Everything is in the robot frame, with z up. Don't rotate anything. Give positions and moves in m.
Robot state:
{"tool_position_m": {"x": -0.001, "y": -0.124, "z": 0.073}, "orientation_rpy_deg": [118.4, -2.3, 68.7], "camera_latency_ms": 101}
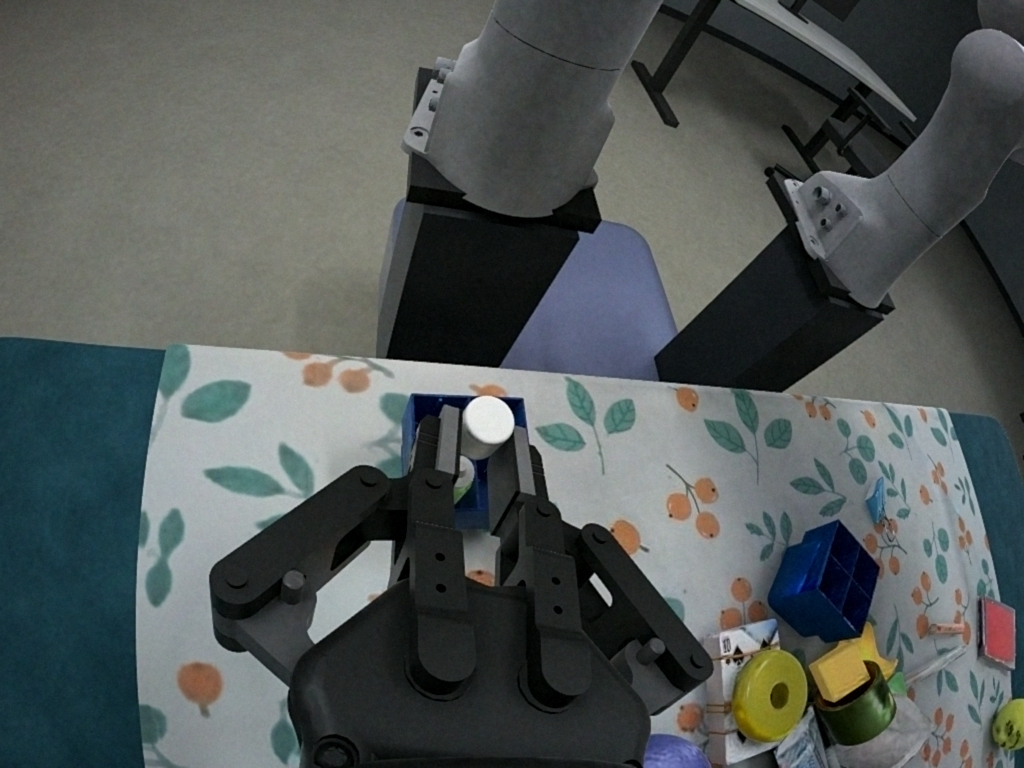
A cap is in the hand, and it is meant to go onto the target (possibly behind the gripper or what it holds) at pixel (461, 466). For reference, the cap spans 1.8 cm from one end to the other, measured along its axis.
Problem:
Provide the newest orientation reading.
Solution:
[118.4, -2.3, 68.7]
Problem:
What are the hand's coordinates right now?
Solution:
{"x": -0.001, "y": -0.124, "z": 0.073}
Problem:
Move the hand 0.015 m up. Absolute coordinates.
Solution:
{"x": -0.001, "y": -0.124, "z": 0.088}
